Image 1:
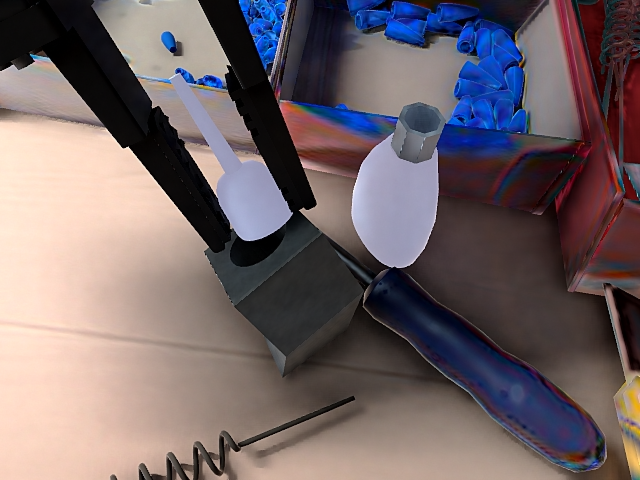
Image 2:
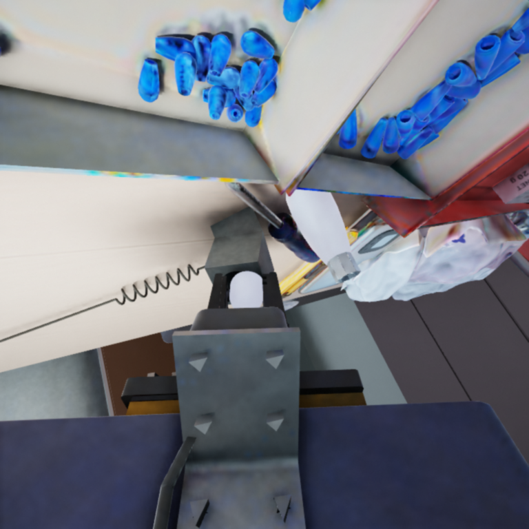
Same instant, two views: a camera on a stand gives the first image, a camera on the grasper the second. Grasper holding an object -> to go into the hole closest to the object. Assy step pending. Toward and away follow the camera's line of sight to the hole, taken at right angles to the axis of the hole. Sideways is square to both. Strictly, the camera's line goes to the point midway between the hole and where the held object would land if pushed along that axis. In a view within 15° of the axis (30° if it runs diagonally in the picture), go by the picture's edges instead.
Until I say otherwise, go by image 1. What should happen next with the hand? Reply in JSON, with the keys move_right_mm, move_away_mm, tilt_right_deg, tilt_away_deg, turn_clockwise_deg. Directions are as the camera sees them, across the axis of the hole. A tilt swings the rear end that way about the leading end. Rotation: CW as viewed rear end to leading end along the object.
{"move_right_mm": -5.6, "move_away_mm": -1.1, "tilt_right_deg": -6, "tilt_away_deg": -7, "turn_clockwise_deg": 0}
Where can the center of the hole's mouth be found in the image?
(257, 240)
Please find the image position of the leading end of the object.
(266, 220)
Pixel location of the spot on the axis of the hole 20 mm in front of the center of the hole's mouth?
(215, 191)
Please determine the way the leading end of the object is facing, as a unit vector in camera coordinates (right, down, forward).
[0.44, 0.75, 0.50]
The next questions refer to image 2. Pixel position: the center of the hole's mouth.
(239, 283)
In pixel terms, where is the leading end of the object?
(247, 284)
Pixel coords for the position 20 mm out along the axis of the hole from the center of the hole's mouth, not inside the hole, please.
(233, 312)
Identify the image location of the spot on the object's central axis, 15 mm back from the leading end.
(245, 302)
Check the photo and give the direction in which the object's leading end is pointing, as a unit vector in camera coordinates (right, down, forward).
[0.01, -0.55, 0.84]
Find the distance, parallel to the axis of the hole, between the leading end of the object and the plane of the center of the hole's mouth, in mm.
3 mm
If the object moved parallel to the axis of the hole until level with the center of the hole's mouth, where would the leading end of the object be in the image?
(248, 281)
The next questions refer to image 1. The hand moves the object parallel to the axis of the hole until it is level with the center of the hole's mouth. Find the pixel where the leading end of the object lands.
(271, 226)
